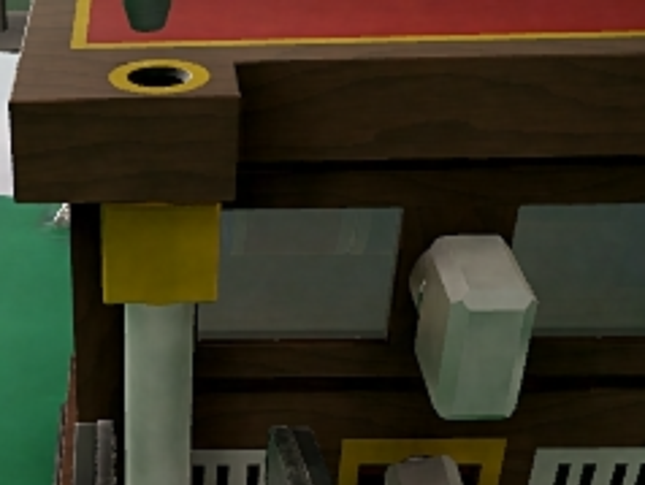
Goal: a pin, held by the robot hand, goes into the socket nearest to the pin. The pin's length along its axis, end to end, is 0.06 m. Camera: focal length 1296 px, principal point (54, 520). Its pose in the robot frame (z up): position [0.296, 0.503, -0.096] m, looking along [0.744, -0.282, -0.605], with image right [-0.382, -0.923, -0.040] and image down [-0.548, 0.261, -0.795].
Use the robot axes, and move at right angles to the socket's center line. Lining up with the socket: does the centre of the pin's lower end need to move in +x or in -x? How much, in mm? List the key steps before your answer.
Move right ≈ 1.4 mm, along [-0.44, -0.90, 0.00]
Move away from the camera ≈ 5.8 mm, along [0.90, -0.44, 0.00]
x: 1.4 × -0.44 + 5.8 × 0.9 = 4.6 mm
=> +x, 4.6 mm
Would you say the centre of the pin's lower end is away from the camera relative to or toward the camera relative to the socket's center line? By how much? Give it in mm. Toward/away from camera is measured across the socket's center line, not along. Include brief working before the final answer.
Lower end at (147, 29), socket at (158, 76)
Gap along the axis ≈ 7.6 mm
Pushed straight in, it lands at (147, 91)
Its miss has a component of 15.4 px toward the camera
Scale that way ≈ 2.66 px/mm
Offset = 15.4 / 2.66 = 5.8 mm
=> toward, 5.8 mm
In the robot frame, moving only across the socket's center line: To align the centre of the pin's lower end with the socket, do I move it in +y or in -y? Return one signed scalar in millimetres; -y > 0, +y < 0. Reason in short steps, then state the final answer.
Move right ≈ 1.4 mm, along [-0.44, -0.90, 0.00]
Move away from the camera ≈ 5.8 mm, along [0.90, -0.44, 0.00]
y: 1.4 × -0.9 + 5.8 × -0.44 = -3.8 mm
=> 3.8
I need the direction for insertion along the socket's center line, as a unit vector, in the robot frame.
[0.00, 0.00, -1.00]
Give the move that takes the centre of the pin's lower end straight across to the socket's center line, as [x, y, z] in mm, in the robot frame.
[4.6, -3.8, 0.0]
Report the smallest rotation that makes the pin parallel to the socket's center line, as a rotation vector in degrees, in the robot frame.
[-2, -7, 0]
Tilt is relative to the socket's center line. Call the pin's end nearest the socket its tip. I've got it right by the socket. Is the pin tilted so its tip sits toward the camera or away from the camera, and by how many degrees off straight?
Tip toward the camera, 7°
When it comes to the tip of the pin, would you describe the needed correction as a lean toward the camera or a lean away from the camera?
Away
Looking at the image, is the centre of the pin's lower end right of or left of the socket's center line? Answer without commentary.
left
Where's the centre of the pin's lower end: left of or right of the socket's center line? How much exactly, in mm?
left, 1.4 mm
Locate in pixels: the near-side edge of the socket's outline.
(159, 85)
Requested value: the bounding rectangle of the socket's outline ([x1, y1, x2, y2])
[131, 66, 187, 85]
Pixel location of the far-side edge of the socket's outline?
(158, 66)
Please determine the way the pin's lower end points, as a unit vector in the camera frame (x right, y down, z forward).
[0.05, 0.86, 0.51]
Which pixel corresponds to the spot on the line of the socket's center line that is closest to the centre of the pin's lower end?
(159, 15)
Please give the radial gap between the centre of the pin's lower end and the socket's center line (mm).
6.0 mm
